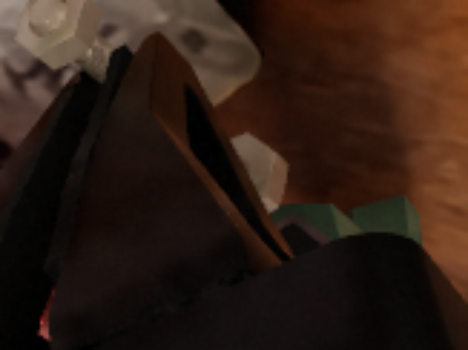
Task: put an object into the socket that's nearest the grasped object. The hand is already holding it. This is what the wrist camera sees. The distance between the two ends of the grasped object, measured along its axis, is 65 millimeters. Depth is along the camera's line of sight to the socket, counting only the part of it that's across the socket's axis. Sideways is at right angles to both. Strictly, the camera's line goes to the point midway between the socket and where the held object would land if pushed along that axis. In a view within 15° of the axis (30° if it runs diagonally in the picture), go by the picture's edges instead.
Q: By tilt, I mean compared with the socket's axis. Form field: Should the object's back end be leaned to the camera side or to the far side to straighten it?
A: The back end should be leaned 7.8° to the far side.
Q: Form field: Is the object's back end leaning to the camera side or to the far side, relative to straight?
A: The back end leans 7.8° to the camera side.
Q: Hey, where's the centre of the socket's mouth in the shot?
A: (283, 263)
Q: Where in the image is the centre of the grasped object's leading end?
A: (251, 185)
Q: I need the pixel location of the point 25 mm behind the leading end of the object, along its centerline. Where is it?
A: (184, 130)
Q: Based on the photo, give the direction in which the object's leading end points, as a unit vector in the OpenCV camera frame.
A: [0.49, 0.44, 0.75]
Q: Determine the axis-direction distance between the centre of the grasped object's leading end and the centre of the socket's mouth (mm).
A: 22
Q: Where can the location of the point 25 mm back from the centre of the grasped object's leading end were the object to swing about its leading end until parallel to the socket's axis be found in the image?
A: (173, 121)
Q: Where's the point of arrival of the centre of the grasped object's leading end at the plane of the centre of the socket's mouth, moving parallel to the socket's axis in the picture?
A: (309, 233)
